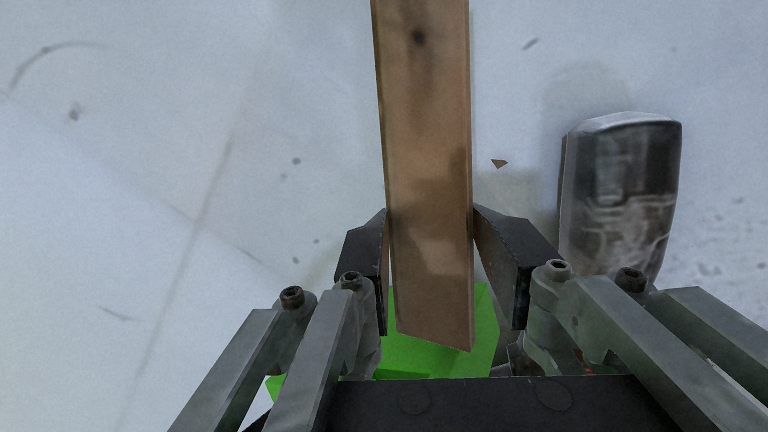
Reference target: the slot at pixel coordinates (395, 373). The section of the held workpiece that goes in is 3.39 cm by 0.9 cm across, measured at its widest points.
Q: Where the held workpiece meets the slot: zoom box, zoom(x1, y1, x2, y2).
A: zoom(230, 12, 650, 432)
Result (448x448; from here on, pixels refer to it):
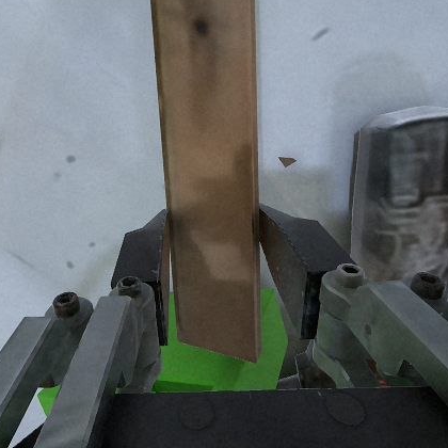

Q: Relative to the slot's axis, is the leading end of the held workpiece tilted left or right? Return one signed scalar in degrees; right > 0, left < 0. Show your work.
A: Leading end at (218, 347)
50 mm back along its center line: (212, 231)
If it were straight, that would be at (183, 236)
The difference has a component of 29.0 px right
At about 2.59 px/mm, that's 29.0 / 2.59 = 11.2 mm
Its tail end leans asin(11.2 / 50) = 13° that way, so its leading end points left
Answer: -13

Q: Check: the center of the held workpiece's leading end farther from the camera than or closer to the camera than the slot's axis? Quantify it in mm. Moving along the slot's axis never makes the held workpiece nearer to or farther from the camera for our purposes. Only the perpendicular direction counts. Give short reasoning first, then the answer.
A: Leading end at (218, 347), slot at (176, 385)
Gap along the axis ≈ 15.2 mm
Pushed straight in, it lands at (228, 379)
Its miss has a component of 11.3 px closer to the camera
Scale that way ≈ 1.56 px/mm
Offset = 11.3 / 1.56 = 7.2 mm
Answer: 7.2 mm closer

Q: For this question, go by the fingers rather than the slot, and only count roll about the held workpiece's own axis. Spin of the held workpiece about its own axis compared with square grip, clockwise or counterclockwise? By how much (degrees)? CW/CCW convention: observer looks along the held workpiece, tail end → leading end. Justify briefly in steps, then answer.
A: Across its leading end, its midline runs from (181, 339) to (259, 357)
Square in the fingers, that would run from (177, 349) to (259, 346)
So it's rolled about 26° clockwise
Answer: 26 degrees clockwise

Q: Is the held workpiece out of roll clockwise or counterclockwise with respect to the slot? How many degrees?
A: 0 degrees

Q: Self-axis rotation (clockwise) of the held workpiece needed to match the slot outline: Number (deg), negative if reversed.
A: 0

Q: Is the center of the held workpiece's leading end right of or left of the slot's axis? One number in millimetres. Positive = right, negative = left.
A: 22.1

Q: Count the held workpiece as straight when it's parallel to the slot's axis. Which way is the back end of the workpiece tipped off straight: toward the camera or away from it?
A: The back end is tipped toward the camera.

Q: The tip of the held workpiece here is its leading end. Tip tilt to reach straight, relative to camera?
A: 3° toward the camera.

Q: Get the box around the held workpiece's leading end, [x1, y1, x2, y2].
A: [177, 333, 262, 364]

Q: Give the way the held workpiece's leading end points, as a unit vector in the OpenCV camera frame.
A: [0.08, 0.97, 0.21]
